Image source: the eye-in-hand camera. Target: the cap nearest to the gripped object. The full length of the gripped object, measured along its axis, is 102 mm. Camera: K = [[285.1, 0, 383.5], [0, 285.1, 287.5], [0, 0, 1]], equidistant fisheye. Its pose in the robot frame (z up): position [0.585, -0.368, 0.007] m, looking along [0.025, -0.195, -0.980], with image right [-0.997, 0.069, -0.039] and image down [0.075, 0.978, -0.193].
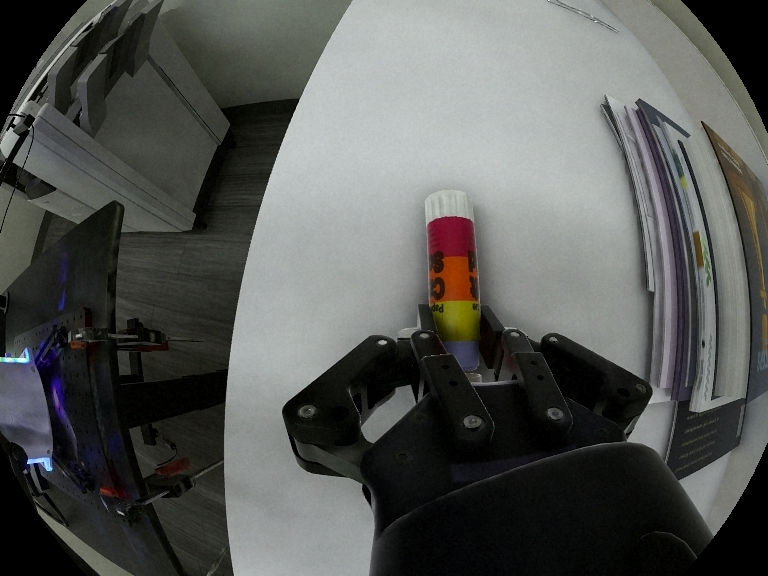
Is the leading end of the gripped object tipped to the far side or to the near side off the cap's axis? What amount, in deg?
0°
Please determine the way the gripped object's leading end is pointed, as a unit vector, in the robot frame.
[0.07, 1.00, 0.00]
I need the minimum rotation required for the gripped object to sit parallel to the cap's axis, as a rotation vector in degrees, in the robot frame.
[0, 0, 0]
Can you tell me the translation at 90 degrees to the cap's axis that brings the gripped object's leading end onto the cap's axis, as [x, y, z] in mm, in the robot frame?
[0.2, 0.0, 1.5]
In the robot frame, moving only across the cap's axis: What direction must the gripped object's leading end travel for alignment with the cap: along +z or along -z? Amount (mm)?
Hard to tell from this view: probably between 6.0 mm -z and 5.0 mm +z. I'd look again from closer, or from another side.
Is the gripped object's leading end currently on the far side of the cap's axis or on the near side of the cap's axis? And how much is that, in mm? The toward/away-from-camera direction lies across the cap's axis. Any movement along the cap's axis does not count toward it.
Unclear from this view: probably between 12.0 mm to the near side and 9.0 mm to the far side. A closer look or another angle would help.
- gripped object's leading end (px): [455, 369]
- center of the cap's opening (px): [455, 375]
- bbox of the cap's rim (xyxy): [431, 373, 479, 378]
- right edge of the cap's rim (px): [479, 375]
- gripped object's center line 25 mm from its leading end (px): [455, 325]
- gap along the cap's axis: 3.3 mm
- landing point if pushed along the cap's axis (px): [455, 375]
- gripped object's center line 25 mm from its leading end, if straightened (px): [455, 325]
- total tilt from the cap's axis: 0°
